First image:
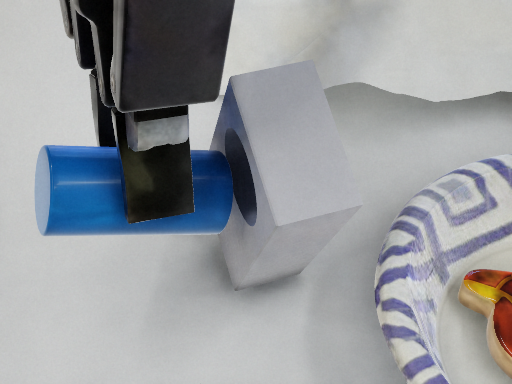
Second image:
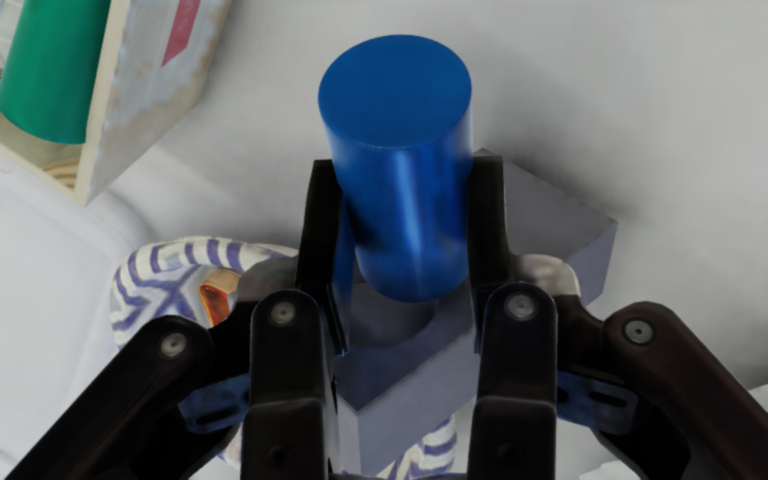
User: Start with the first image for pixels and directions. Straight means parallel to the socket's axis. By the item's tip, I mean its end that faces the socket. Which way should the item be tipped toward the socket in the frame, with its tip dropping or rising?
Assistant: rising

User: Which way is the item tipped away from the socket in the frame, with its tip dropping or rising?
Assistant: dropping

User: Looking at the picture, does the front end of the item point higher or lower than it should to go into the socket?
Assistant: lower

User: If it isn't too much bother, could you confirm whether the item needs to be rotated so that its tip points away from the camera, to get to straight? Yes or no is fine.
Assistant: No

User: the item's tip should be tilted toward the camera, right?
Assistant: yes

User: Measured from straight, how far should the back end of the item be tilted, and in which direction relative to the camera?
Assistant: 12°, away from the camera

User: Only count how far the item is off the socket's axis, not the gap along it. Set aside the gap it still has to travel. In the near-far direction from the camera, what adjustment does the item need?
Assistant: Move it nearer the camera.

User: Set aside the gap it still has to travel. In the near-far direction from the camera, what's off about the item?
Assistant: It's too far from the camera.

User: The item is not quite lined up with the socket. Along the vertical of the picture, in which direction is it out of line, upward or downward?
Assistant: Downward

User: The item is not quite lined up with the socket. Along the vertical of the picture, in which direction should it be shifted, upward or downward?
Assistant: Upward
